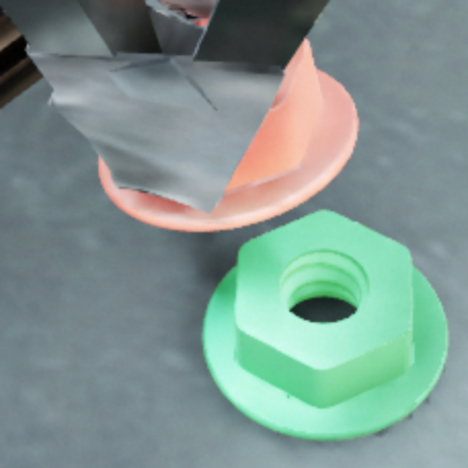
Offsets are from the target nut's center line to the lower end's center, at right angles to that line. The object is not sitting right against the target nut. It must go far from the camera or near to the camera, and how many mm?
Near to the camera, by 6 mm.

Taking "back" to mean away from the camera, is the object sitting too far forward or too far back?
too far back

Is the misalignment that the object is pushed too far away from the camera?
Yes

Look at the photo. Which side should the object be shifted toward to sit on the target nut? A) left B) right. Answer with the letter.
B

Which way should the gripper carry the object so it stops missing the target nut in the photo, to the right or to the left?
It should carry it to the right.

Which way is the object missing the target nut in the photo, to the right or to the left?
It's missing it to the left.

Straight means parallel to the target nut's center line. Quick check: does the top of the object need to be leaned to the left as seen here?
No.

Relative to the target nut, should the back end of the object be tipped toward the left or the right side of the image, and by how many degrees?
Toward the right side, 9 degrees

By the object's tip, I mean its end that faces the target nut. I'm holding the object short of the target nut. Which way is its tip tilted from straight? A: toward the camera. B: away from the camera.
A

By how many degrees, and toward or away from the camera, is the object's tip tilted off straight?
13 degrees, toward the camera.

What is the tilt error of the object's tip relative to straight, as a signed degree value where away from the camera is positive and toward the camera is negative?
-13°
